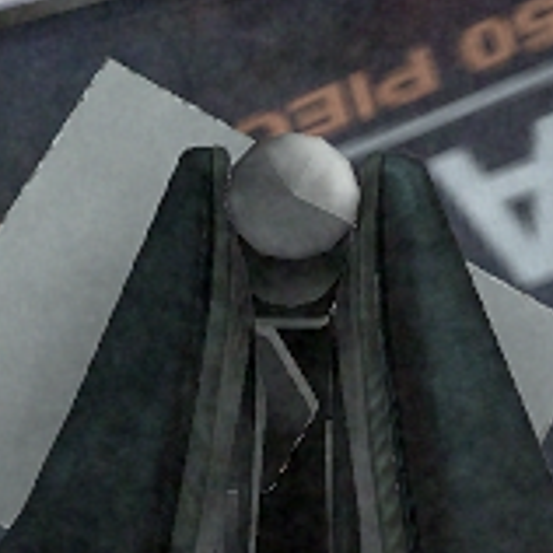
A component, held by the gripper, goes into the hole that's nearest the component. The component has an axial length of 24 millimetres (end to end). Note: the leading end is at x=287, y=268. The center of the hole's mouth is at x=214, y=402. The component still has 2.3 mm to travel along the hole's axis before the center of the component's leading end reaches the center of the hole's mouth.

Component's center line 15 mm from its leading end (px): x=292, y=227
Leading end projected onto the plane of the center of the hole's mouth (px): x=287, y=272

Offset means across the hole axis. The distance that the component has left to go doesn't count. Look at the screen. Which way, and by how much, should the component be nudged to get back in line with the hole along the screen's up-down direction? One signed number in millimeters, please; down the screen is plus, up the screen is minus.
+11.1 mm

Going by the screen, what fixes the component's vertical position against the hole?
Bring it lower

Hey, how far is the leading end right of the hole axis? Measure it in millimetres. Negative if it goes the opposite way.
6.1

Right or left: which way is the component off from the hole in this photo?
It's off to the right.

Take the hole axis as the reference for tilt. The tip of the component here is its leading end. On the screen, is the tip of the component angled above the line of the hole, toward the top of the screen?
No

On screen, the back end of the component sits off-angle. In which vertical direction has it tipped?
Up
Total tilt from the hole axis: 2°
